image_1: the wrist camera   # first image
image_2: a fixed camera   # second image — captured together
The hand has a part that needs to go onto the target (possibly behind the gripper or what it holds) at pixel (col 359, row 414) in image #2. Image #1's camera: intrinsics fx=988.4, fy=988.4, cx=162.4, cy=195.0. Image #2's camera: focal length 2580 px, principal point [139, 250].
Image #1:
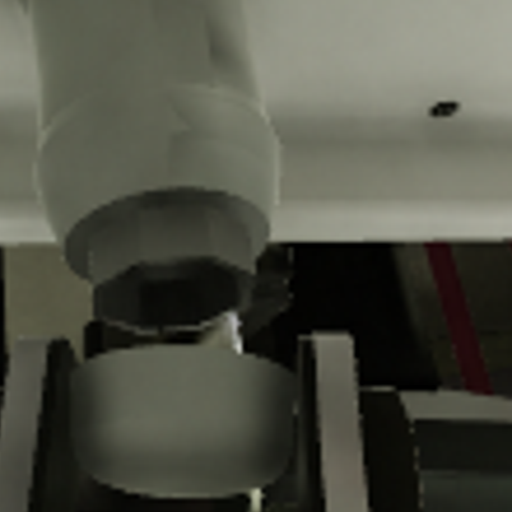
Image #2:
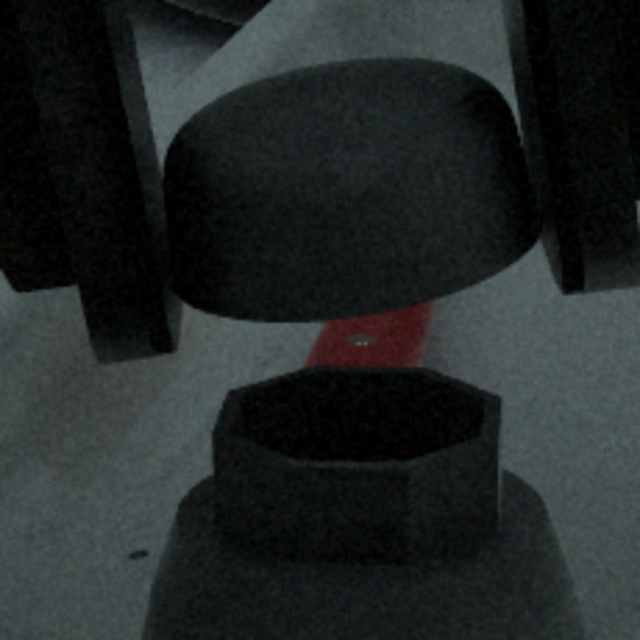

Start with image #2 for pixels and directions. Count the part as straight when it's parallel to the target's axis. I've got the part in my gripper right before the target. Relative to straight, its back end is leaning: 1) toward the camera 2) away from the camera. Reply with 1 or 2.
1
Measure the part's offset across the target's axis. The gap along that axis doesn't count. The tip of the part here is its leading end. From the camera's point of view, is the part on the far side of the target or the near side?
The far side
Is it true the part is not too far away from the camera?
No
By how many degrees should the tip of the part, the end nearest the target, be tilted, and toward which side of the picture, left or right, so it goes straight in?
8° to the left
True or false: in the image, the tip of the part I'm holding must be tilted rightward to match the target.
False
